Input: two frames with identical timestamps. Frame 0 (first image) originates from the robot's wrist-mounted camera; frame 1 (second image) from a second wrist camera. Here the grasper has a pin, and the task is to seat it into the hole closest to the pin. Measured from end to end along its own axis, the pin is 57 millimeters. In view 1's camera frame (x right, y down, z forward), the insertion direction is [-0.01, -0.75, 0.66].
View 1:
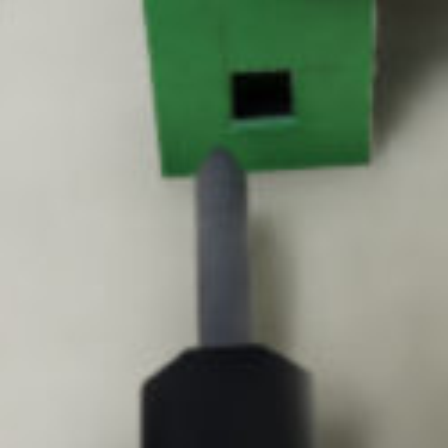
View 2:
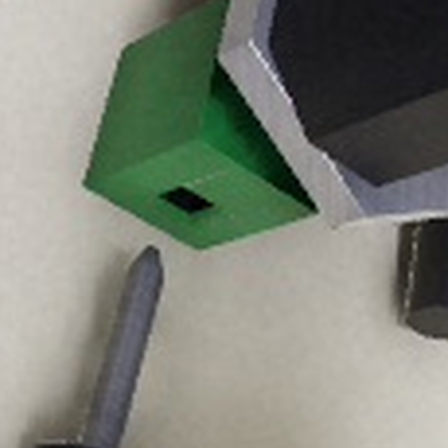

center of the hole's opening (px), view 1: (262, 98)
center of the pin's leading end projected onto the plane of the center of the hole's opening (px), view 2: (169, 185)
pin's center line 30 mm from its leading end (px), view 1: (229, 404)
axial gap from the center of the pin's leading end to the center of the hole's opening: 9.4 mm
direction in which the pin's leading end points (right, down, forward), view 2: [0.25, -0.83, 0.49]
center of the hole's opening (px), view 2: (186, 203)
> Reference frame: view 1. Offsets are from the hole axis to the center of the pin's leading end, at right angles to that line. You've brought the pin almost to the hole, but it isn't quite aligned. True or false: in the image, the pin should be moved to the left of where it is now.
False
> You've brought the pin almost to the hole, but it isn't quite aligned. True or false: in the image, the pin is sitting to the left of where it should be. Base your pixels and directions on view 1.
True
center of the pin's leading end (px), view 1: (219, 152)
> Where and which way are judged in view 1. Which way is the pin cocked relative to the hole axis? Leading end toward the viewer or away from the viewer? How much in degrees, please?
toward, 0.8°
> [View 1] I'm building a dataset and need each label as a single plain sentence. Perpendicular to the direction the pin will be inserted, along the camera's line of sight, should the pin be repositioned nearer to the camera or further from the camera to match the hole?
It should be repositioned further from the camera.
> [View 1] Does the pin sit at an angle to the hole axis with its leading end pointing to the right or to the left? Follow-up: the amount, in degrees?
left, 0.2°
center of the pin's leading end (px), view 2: (152, 247)
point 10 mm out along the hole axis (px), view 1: (267, 167)
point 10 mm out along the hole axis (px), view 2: (169, 268)
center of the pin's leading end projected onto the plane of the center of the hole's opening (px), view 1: (217, 88)
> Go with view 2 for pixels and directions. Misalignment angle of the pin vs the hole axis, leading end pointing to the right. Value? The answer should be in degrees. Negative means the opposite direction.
0.3
